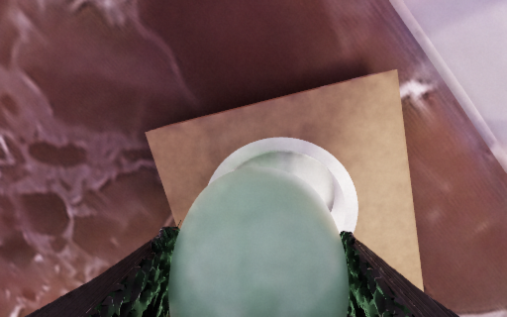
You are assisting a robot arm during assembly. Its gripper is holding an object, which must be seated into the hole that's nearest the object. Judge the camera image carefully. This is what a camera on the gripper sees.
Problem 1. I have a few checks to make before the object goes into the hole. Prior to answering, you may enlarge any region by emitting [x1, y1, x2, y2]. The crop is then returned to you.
[110, 47, 380, 317]
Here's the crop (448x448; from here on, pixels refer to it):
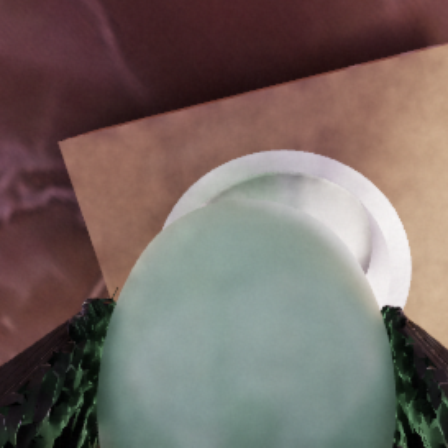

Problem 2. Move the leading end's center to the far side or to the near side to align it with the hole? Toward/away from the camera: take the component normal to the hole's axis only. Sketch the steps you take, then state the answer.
Leading end at (247,321), hole at (281,276)
Gap along the axis ≈ 27.9 mm
Pushed straight in, it lands at (248,272)
Its miss has a component of 4.8 px to the near side
Scale that way ≈ 3.04 px/mm
Offset = 4.8 / 3.04 = 1.6 mm
=> Far side

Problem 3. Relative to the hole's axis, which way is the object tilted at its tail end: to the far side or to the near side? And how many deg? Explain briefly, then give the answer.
If it were straight, the object would be seen about 31° from end-on
It's seen about 26° from end-on
Its tail end leans 31 - 26 = 5° to the near side, so its leading end points to the far side
=> Near side, 5°

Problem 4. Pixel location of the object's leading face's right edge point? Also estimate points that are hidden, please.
(373,316)

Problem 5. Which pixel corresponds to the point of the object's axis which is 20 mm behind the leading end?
(245,366)

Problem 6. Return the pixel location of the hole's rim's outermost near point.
(277,171)

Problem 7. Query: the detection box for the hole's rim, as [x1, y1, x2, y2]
[174, 171, 390, 370]

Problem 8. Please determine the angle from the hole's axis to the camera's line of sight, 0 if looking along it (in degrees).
25°

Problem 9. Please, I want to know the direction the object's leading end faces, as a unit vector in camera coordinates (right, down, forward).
[0.03, -0.15, 0.99]

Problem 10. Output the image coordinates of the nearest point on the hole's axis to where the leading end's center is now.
(287,325)
